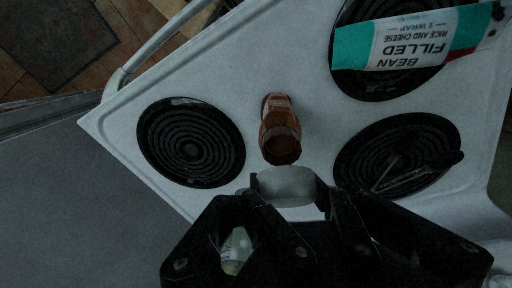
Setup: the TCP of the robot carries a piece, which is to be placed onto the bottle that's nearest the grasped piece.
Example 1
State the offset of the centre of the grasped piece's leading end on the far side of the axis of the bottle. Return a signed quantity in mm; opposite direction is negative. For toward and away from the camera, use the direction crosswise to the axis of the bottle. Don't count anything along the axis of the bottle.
-0.3
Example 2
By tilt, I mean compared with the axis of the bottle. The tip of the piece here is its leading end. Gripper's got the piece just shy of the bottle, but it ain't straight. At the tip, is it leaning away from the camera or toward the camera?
Toward
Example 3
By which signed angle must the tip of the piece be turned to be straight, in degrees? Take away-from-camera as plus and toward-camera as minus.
+27°
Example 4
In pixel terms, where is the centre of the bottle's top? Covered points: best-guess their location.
[281, 151]
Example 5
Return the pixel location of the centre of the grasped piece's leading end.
[284, 176]
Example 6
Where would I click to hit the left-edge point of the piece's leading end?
[256, 179]
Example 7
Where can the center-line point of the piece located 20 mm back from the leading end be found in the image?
[286, 198]
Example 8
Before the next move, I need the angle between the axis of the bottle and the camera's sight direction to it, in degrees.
34 degrees
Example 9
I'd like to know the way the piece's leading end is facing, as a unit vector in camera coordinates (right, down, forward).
[-0.02, -0.84, 0.53]
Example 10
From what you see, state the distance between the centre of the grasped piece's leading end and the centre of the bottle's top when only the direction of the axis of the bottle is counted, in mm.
44.0 mm
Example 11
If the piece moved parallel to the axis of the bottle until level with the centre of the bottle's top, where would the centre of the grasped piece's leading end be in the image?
[281, 151]
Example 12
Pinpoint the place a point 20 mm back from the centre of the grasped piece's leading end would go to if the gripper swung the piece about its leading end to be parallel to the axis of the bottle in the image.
[286, 193]
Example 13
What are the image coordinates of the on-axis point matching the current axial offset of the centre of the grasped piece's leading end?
[284, 176]
